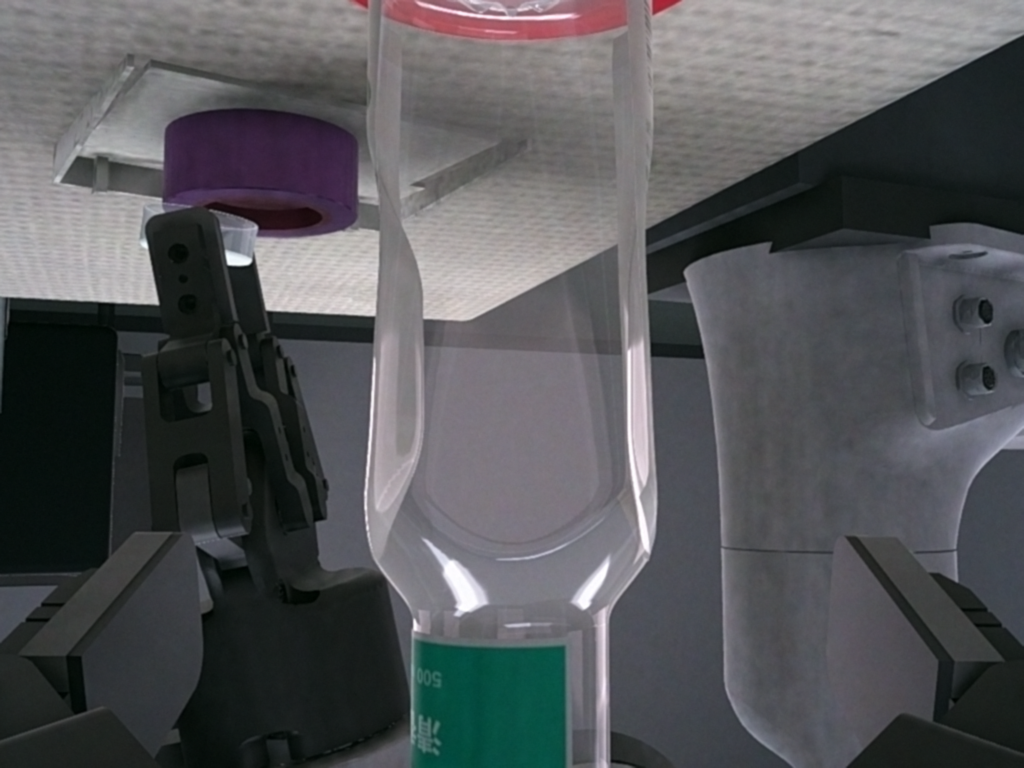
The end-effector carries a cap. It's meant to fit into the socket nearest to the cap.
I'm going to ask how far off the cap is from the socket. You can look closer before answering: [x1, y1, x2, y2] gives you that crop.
[30, 0, 480, 450]
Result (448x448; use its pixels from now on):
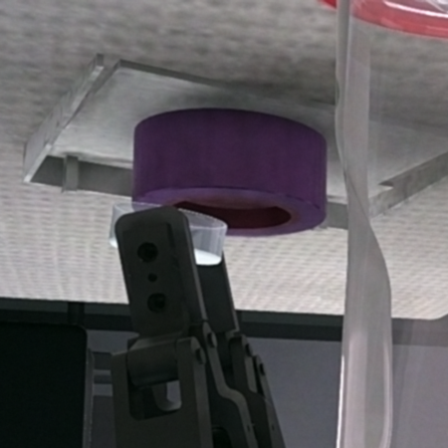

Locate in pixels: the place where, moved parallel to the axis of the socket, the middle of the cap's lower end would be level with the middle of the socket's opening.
(171, 196)

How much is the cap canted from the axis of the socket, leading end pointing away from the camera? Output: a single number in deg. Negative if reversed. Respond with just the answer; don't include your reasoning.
-6

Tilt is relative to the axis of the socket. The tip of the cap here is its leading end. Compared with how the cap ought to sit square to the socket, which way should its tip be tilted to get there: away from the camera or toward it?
Away from the camera

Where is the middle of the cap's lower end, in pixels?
(171, 215)

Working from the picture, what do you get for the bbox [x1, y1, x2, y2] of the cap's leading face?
[113, 202, 227, 228]

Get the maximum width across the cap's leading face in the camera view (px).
115 px

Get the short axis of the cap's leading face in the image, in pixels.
16 px

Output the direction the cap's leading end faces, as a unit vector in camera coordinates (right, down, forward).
[0.14, -0.99, 0.04]

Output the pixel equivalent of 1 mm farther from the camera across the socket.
0.7

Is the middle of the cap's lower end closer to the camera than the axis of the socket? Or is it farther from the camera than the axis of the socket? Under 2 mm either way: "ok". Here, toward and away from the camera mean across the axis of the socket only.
Closer

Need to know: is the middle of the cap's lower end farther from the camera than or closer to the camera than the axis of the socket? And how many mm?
Closer, 18.6 mm

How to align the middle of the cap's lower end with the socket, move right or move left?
Right

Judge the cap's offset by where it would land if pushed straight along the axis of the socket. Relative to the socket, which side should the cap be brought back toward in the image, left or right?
Right

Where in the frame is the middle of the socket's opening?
(230, 214)

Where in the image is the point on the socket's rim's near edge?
(232, 198)

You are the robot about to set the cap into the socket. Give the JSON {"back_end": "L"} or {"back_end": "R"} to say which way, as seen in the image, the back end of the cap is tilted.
{"back_end": "L"}

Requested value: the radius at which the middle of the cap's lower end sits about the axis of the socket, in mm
27.4 mm
